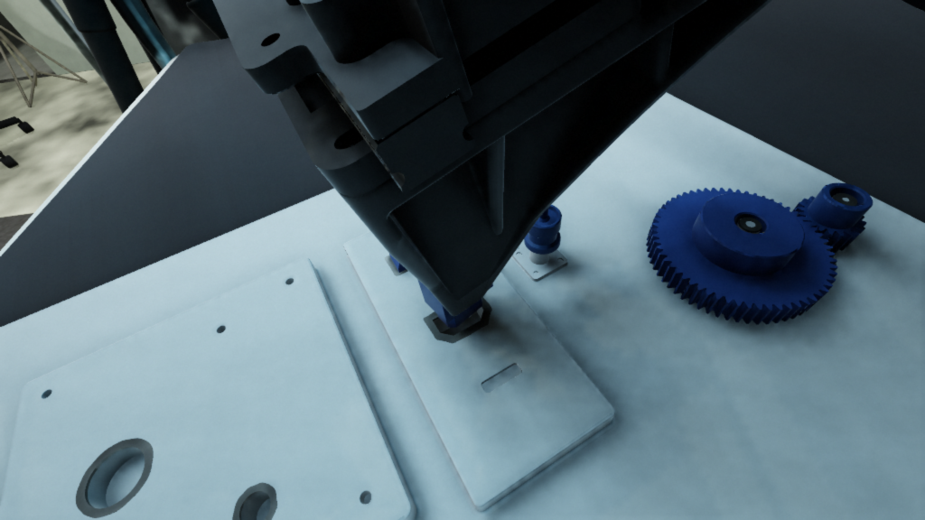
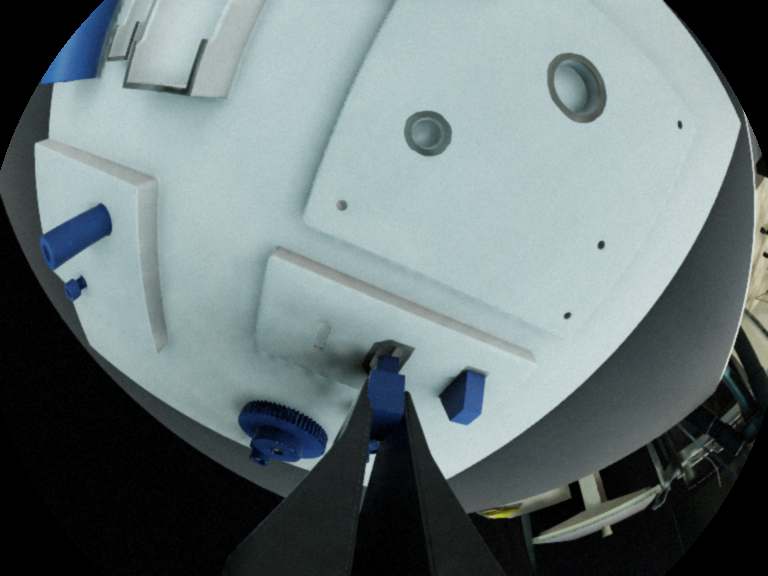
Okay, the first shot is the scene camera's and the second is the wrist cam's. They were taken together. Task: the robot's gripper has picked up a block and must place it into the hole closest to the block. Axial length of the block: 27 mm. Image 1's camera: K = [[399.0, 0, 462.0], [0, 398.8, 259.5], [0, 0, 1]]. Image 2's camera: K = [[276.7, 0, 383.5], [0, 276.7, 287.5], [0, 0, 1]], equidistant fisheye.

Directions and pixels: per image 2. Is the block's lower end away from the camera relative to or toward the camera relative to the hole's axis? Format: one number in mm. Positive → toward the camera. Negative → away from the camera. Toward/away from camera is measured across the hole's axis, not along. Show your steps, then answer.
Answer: Image 2: leading end at [384, 369], hole at [385, 361]
Image 1: leading end at [462, 309], hole at [460, 317]
Let g be the gap along the axis, d the offset away from image 2's camera, and s the offset to the right in image 2
s ≈ 0.3 mm
In image 2 it looks 3.5 mm out along the axis: 0.72 g + 0.69 d = 3.5
In image 1 it looks 1.3 mm across the axis (right is positive): 0.78 d - 0.62 s = 1.3
Solving: g = 3.0 mm, d = 1.9 mm
Final answer: -1.9
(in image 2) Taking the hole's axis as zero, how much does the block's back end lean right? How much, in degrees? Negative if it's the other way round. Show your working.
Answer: Leading end at [384, 369]
20 mm back along its center line: [379, 410]
If it were straight, that would be at [379, 410]
The difference has a component of 0.3 px right
At about 2.88 px/mm, that's 0.3 / 2.88 = 0.1 mm
Its back end leans asin(0.1 / 20) = 0° that way
Final answer: 0
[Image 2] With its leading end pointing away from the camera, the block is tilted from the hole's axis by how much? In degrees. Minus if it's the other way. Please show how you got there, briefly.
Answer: Leading end at [384, 369]
20 mm back along its center line: [379, 410]
If it were straight, that would be at [379, 410]
The difference has a component of 0.4 px toward the camera
At about 1.53 px/mm, that's 0.4 / 1.53 = 0.3 mm
Its back end leans asin(0.3 / 20) = 1° that way, so its leading end points away from the camera
Final answer: 1
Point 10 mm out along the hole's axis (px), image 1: [457, 303]
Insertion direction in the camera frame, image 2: [0.09, -0.51, 0.85]
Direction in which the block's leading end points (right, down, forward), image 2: [0.09, -0.50, 0.86]
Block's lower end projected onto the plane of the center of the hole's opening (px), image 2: [385, 364]
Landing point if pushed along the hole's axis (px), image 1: [463, 313]
